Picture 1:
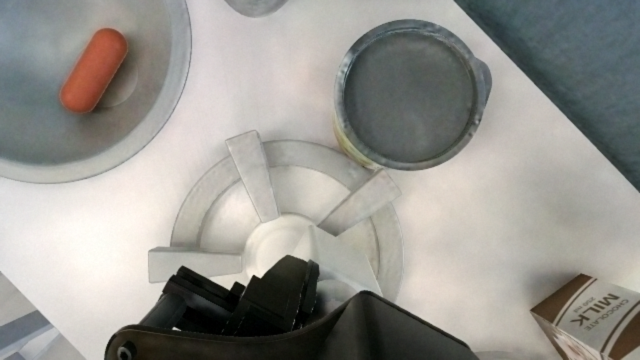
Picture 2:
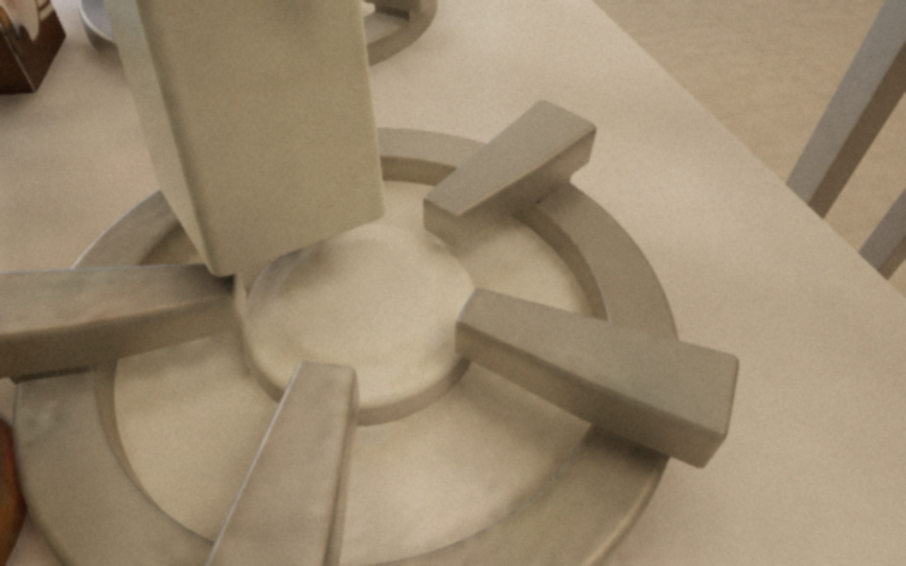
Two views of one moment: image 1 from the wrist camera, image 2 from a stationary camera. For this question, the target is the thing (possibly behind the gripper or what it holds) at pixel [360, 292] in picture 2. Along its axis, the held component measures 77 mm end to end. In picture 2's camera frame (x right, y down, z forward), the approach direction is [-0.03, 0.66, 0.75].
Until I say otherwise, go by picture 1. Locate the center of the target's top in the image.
(286, 259)
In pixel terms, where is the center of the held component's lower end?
(322, 267)
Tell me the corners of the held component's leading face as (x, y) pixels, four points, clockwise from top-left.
(309, 222), (368, 254), (335, 312), (276, 281)
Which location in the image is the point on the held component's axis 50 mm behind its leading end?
(329, 308)
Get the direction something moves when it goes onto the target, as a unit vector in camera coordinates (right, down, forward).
[-0.02, 0.01, 1.00]
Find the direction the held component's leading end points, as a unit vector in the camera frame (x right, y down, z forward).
[-0.05, -0.06, 1.00]
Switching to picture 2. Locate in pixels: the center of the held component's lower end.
(271, 199)
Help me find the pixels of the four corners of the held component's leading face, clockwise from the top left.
(156, 183), (312, 136), (391, 215), (215, 282)
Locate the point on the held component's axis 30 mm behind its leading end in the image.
(238, 45)
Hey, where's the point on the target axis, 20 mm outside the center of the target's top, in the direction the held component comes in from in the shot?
(350, 219)
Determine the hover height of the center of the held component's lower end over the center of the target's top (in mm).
16 mm
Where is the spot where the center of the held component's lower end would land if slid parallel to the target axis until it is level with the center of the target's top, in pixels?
(286, 257)
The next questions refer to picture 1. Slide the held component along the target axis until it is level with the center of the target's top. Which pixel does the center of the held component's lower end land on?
(321, 261)
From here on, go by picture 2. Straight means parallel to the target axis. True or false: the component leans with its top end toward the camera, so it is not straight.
False
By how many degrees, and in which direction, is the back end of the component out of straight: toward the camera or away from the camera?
4°, away from the camera
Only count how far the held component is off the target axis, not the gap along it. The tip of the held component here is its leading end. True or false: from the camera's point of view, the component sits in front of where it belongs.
False
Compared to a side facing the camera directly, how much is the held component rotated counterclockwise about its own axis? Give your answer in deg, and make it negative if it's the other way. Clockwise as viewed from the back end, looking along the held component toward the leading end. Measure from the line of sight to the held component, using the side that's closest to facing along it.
+16
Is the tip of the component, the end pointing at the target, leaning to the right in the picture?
No
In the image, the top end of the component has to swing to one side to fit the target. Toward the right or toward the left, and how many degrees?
Toward the left, 2°
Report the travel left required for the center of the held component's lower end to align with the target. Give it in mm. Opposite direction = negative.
-13
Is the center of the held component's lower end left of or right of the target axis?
Left
